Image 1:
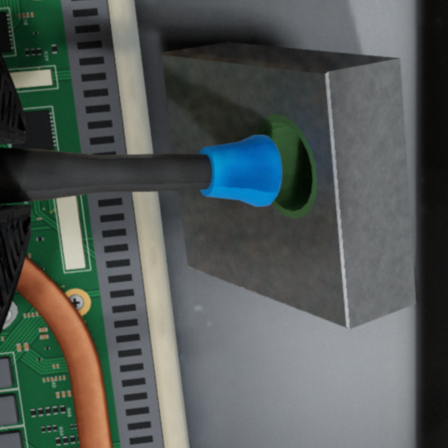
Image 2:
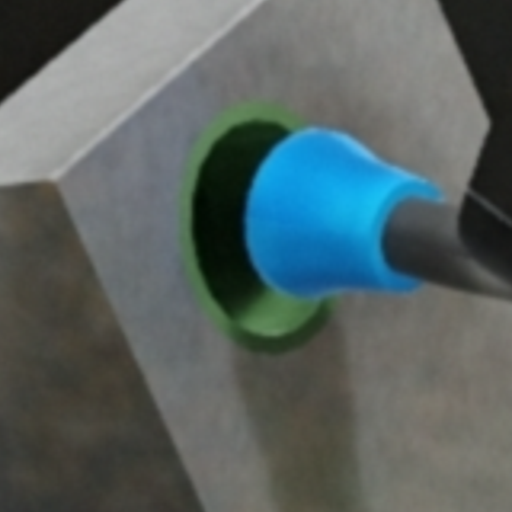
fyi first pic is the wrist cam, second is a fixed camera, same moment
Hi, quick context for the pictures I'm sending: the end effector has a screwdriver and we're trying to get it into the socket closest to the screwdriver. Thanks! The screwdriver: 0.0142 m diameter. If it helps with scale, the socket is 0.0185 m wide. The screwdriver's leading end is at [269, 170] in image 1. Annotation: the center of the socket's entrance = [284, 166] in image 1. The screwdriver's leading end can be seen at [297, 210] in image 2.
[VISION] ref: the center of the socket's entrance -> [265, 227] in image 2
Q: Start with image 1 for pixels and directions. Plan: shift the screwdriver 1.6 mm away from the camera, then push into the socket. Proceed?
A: No. Tilt the screwdriver's back end 12 degrees down in the image and 8 degrees toward the camera, pivoting on its leading end. Then make that move, and guide it straight in.
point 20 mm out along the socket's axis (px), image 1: [200, 187]
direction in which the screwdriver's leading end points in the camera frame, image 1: [0.85, -0.04, 0.53]
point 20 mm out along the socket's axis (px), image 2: [440, 209]
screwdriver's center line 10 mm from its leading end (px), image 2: [380, 229]
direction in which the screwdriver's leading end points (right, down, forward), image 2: [-0.70, -0.16, 0.69]
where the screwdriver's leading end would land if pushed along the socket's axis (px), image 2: [255, 214]
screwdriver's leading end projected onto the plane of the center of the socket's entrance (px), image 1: [288, 165]
